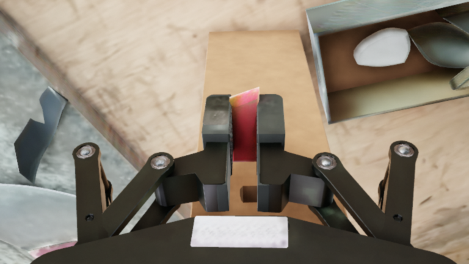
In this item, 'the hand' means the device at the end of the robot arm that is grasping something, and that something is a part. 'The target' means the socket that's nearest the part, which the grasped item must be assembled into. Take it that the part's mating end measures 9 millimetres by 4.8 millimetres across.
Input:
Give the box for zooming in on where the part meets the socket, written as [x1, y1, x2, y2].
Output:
[170, 60, 350, 240]
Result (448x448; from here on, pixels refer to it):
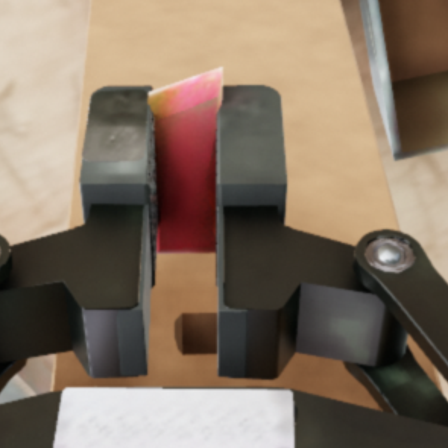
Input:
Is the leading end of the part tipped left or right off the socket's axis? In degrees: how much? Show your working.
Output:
Leading end at x=187, y=248
20 mm back along its center line: x=184, y=124
If it were straight, that would be at x=185, y=128
The difference has a component of 0.9 px left
At about 8.08 px/mm, that's 0.9 / 8.08 = 0.1 mm
Its tail end leans asin(0.1 / 20) = 0° that way
Answer: 0 degrees
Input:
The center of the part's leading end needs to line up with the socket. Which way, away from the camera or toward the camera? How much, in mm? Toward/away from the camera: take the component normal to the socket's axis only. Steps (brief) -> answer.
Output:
Leading end at x=187, y=248, socket at x=218, y=333
Gap along the axis ≈ 11.7 mm
Pushed straight in, it lands at x=188, y=310
Its miss has a component of 22.5 px away from the camera
Scale that way ≈ 5.16 px/mm
Offset = 22.5 / 5.16 = 4.4 mm
Answer: toward, 4.4 mm
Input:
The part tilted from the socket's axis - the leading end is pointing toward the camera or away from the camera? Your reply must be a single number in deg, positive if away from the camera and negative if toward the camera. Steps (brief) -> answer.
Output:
Leading end at x=187, y=248
20 mm back along its center line: x=184, y=124
If it were straight, that would be at x=185, y=128
The difference has a component of 3.9 px away from the camera
At about 4.7 px/mm, that's 3.9 / 4.7 = 0.8 mm
Its tail end leans asin(0.8 / 20) = 2° that way, so its leading end points toward the camera
Answer: -2
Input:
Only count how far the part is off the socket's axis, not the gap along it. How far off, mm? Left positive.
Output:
4.1 mm
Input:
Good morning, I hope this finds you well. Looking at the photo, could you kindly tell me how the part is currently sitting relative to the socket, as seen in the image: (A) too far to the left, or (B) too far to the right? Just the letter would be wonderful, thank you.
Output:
A
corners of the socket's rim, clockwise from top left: x=174, y=313, x=259, y=311, x=263, y=353, x=174, y=355
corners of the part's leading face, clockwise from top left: x=156, y=238, x=219, y=238, x=219, y=259, x=154, y=259
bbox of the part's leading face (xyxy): [154, 238, 219, 259]
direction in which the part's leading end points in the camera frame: [0.03, 0.81, 0.59]
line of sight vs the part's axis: 51 degrees
